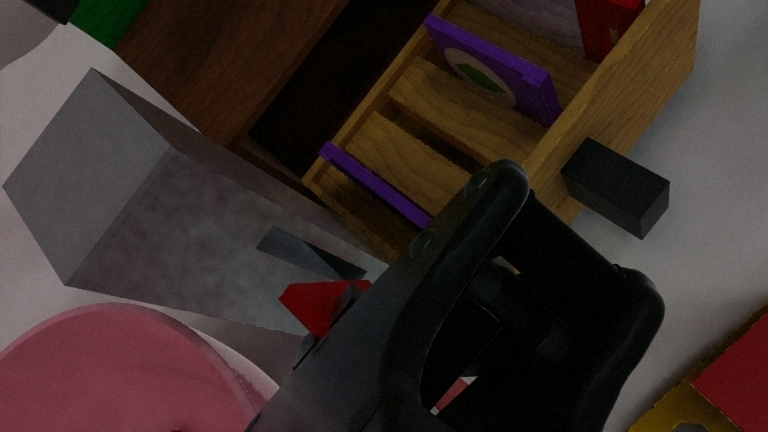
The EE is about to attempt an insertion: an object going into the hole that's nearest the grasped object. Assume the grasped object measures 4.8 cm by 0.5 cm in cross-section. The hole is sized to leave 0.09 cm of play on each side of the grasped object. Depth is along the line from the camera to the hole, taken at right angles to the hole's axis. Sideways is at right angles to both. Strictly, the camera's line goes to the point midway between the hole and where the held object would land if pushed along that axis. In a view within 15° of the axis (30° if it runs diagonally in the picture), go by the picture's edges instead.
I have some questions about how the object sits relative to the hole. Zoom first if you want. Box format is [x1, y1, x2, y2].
[210, 132, 510, 432]
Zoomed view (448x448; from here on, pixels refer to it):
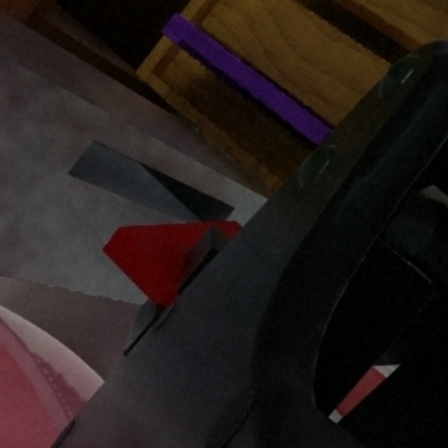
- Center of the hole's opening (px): (162, 193)
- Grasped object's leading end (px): (177, 232)
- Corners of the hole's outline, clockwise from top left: (93, 139), (235, 208), (215, 234), (66, 174)
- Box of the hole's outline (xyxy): [66, 139, 235, 234]
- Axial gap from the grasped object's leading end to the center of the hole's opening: 6 mm
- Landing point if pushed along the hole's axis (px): (156, 212)
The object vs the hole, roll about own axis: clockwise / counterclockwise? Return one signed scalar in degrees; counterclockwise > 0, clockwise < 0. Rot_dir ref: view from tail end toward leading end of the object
7
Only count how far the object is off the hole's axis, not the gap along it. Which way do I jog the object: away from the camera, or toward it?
toward
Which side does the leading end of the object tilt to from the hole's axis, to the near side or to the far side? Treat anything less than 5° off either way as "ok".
Near side
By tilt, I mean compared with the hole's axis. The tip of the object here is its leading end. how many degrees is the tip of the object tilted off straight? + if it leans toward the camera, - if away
+13°
